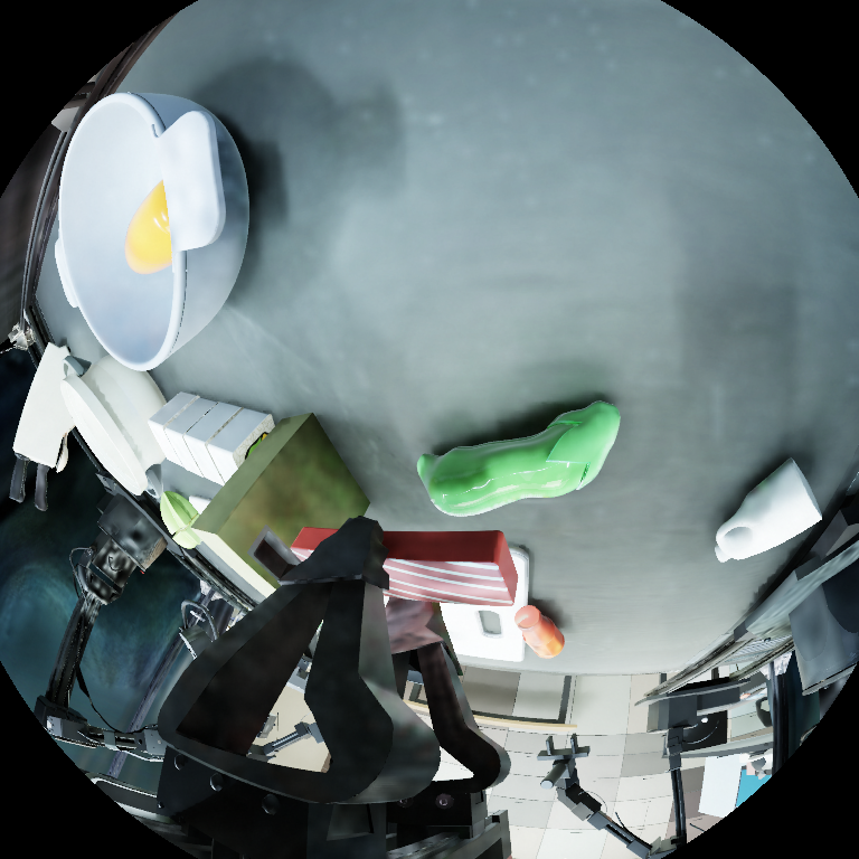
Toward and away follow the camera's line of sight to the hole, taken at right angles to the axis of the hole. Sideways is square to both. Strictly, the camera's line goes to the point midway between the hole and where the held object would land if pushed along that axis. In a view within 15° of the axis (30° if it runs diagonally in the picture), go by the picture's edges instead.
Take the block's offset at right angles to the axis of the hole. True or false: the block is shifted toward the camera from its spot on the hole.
True
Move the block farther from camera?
Yes
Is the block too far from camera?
No
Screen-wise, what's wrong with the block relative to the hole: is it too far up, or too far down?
It's too far up on the screen.
